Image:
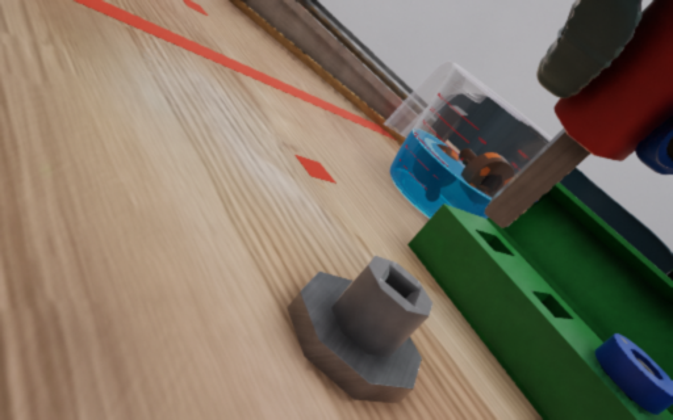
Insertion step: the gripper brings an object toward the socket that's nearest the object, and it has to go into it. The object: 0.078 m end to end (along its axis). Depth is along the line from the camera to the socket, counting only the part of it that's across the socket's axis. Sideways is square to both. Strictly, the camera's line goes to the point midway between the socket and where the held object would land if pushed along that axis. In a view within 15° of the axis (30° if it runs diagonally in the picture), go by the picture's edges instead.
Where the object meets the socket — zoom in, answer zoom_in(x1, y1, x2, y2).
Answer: zoom_in(330, 60, 670, 400)
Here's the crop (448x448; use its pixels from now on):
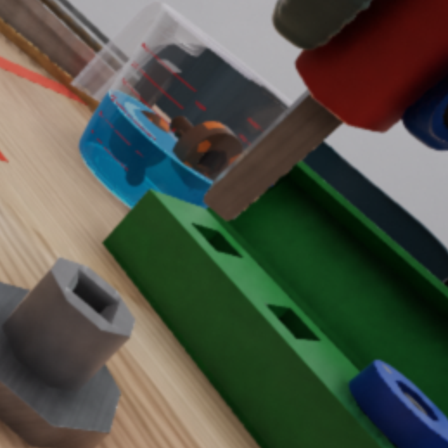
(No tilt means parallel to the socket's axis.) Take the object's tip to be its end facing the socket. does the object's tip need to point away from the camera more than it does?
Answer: no
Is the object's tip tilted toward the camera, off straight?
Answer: No.
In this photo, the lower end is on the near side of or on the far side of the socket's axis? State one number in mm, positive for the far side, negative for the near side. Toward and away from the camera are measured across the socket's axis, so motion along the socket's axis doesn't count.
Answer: -4.9
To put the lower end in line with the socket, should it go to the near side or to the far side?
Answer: far side
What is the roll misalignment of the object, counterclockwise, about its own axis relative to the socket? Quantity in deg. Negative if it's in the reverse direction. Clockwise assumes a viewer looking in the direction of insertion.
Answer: -2
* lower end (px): x=217, y=204
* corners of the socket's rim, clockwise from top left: x=79, y=270, x=117, y=302, x=109, y=322, x=69, y=287
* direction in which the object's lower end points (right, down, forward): [-0.40, 0.59, 0.70]
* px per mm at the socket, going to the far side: 1.6
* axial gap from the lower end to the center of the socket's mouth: 36.5 mm
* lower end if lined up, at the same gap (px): x=197, y=181
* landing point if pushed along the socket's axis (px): x=109, y=320
